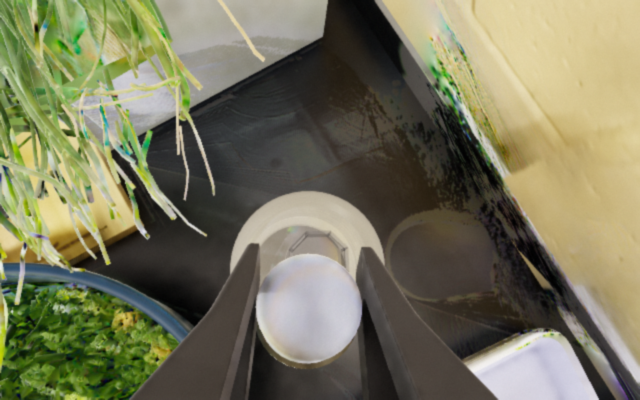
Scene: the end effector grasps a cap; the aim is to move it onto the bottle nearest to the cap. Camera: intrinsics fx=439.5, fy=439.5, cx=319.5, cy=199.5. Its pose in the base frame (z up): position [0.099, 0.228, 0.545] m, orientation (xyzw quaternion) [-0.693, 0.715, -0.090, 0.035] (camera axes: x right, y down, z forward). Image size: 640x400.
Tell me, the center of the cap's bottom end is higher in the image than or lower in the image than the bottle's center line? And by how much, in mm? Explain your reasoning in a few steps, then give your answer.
Leading end at [306, 313], bottle at [319, 260]
Gap along the axis ≈ 35.1 mm
Pushed straight on, it lands at [302, 306]
Its miss has a component of 46.3 px down in the image
Scale that way ≈ 2.56 px/mm
Offset = 46.3 / 2.56 = 18.1 mm
Answer: lower, 18.1 mm

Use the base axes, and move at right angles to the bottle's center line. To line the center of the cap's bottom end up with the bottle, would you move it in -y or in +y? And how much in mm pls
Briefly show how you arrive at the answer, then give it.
Move right ≈ 6.5 mm, along [-0.04, -1.00, 0.00]
Move down in the image ≈ -18.1 mm, along [-1.00, 0.04, 0.00]
y: 6.5 × -1.0 + -18.1 × 0.04 = -7.2 mm
Answer: -y, 7.2 mm

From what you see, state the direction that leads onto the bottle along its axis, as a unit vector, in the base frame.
[0.00, 0.00, -1.00]

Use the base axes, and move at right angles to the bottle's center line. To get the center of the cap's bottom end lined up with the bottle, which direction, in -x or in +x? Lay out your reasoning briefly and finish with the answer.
Move right ≈ 6.5 mm, along [-0.04, -1.00, 0.00]
Move down in the image ≈ -18.1 mm, along [-1.00, 0.04, 0.00]
x: 6.5 × -0.04 + -18.1 × -1.0 = 17.8 mm
Answer: +x

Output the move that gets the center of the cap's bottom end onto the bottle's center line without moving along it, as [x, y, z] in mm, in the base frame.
[17.8, -7.2, 0.0]

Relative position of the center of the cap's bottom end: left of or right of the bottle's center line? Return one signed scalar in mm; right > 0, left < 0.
-6.5

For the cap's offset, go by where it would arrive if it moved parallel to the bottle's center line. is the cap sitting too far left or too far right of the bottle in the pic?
too far left

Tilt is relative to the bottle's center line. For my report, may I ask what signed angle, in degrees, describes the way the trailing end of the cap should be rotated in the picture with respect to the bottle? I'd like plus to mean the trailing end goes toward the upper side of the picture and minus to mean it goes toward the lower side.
-12°

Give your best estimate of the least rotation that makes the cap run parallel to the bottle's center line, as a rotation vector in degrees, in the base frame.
[0, -12, 0]
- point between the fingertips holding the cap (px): [309, 258]
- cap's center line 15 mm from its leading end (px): [309, 306]
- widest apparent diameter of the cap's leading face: 107 px
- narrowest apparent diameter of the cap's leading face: 103 px
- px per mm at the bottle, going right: 2.5
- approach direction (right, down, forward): [-0.07, 0.18, 0.98]
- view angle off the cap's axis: 8°
